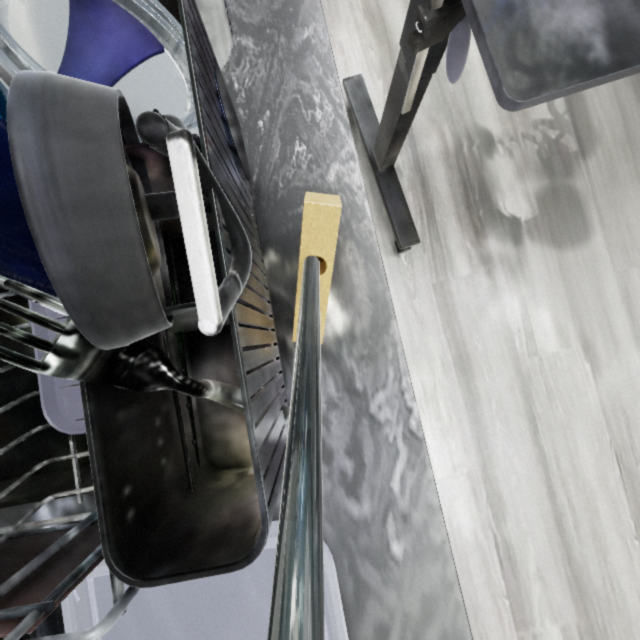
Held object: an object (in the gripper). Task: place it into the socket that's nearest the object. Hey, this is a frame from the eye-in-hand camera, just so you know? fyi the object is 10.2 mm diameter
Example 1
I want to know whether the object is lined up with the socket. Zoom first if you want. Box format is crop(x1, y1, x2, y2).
crop(250, 190, 350, 290)
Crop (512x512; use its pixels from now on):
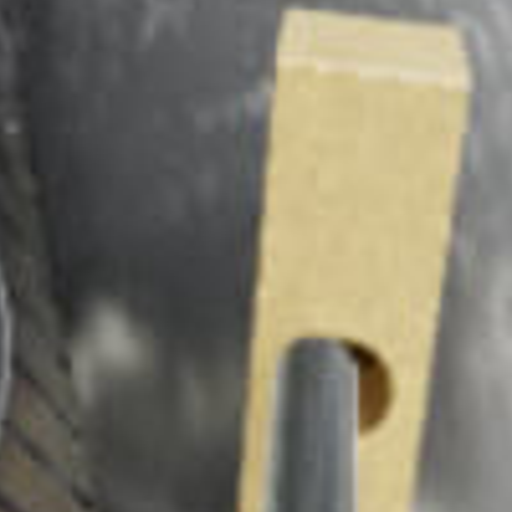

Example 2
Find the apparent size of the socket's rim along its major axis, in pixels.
109 px

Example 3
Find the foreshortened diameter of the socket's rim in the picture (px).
101 px

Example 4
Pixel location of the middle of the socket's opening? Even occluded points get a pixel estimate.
(339, 390)

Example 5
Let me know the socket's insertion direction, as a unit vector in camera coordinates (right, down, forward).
[0.00, -0.52, 0.86]

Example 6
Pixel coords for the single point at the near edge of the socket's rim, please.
(342, 338)

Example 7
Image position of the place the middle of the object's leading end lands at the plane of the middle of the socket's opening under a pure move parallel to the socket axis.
(316, 364)

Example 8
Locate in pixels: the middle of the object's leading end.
(315, 373)

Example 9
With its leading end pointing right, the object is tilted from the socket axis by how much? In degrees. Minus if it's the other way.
-1

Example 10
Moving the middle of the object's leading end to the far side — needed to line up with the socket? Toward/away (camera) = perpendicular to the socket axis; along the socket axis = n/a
Yes

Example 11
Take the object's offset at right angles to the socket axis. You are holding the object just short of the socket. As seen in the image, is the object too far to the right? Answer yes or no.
No

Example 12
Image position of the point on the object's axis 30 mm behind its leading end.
(311, 475)

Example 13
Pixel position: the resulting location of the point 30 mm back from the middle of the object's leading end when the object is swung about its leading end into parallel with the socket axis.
(308, 471)

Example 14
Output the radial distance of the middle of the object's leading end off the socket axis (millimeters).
4.5 mm
